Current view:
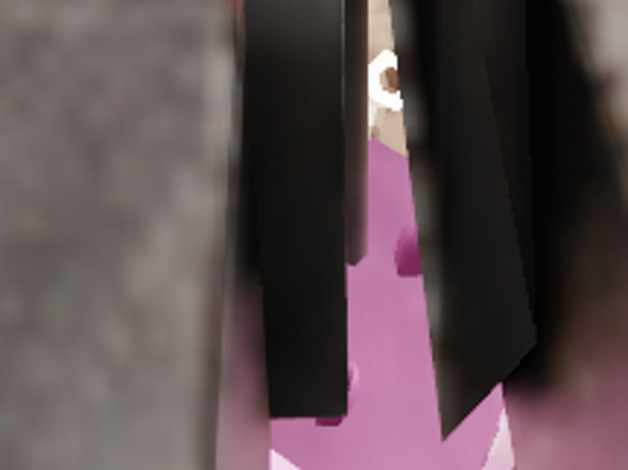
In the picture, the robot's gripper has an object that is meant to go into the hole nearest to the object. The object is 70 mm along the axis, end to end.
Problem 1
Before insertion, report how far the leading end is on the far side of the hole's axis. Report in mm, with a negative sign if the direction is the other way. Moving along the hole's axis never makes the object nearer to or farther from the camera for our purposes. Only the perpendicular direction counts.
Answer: 0.5
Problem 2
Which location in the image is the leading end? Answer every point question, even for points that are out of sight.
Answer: (359, 256)
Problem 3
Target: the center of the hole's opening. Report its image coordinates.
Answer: (334, 391)
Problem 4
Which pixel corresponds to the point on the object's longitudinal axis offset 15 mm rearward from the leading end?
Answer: (352, 123)
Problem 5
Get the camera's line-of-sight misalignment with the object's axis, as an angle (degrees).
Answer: 34
